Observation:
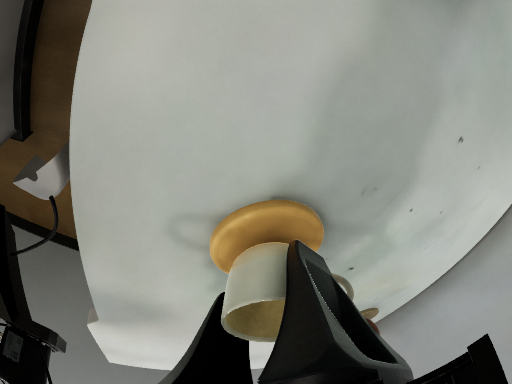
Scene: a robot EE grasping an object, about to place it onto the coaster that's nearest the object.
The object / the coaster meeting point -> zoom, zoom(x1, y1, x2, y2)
zoom(160, 164, 380, 384)
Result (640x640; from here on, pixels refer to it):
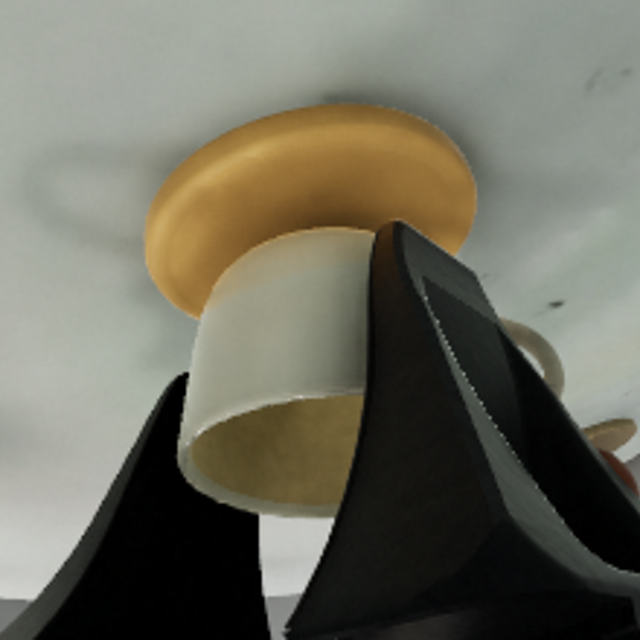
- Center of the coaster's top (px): (317, 248)
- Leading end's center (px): (326, 296)
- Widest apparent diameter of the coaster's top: 339 px
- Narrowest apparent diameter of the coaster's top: 196 px
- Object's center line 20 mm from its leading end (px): (330, 375)
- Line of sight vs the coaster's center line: 56°
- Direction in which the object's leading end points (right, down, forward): [0.00, -0.55, 0.84]
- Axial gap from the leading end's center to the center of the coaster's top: 10 mm
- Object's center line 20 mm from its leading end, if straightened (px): (346, 380)
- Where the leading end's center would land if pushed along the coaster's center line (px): (316, 257)
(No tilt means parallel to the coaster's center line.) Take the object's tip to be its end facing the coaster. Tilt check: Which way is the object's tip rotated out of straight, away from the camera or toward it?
The tip is rotated 9° away from the camera.
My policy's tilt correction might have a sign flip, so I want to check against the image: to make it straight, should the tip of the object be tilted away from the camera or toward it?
The tip should be tilted toward the camera.
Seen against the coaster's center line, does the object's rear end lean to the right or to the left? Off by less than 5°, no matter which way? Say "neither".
Left
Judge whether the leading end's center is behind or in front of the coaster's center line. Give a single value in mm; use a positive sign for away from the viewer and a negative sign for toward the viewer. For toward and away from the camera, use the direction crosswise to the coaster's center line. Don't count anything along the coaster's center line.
3
